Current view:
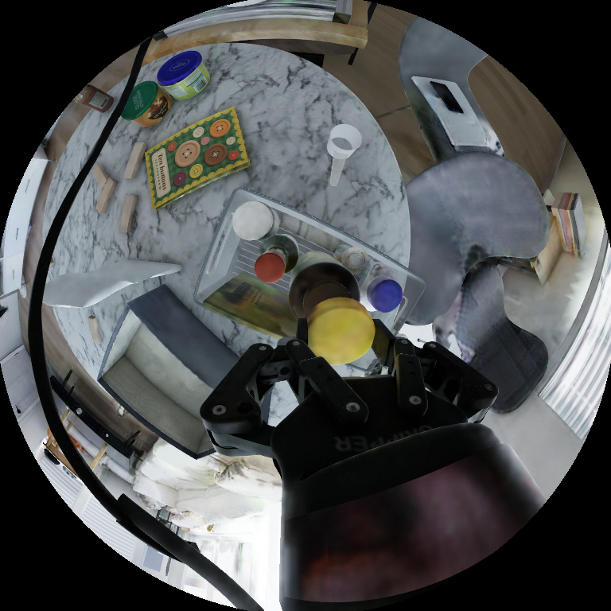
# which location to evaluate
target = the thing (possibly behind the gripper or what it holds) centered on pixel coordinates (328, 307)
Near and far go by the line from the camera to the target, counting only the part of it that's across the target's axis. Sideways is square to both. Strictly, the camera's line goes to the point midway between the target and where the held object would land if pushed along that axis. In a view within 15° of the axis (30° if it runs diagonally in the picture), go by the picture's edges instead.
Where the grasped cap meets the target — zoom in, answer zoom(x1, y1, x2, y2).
zoom(260, 250, 390, 380)
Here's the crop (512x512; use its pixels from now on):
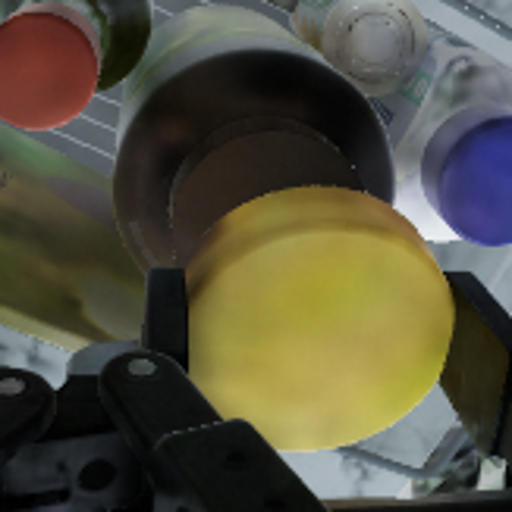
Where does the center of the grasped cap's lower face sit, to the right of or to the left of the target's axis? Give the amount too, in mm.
Right, 1 mm
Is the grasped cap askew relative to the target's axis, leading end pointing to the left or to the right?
Right
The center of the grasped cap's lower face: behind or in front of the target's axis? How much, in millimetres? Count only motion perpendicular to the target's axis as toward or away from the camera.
Behind, 3 mm
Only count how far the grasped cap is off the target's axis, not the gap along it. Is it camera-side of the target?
No.
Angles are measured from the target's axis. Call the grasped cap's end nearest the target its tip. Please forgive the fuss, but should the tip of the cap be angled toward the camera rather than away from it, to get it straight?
No
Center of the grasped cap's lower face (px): (306, 307)
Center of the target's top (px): (271, 228)
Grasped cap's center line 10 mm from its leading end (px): (314, 336)
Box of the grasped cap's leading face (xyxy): [170, 186, 436, 408]
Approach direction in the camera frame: [-0.04, -0.34, 0.94]
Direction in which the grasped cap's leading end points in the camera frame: [-0.03, -0.47, 0.88]
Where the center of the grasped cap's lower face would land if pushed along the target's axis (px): (278, 239)
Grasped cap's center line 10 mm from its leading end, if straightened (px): (315, 329)
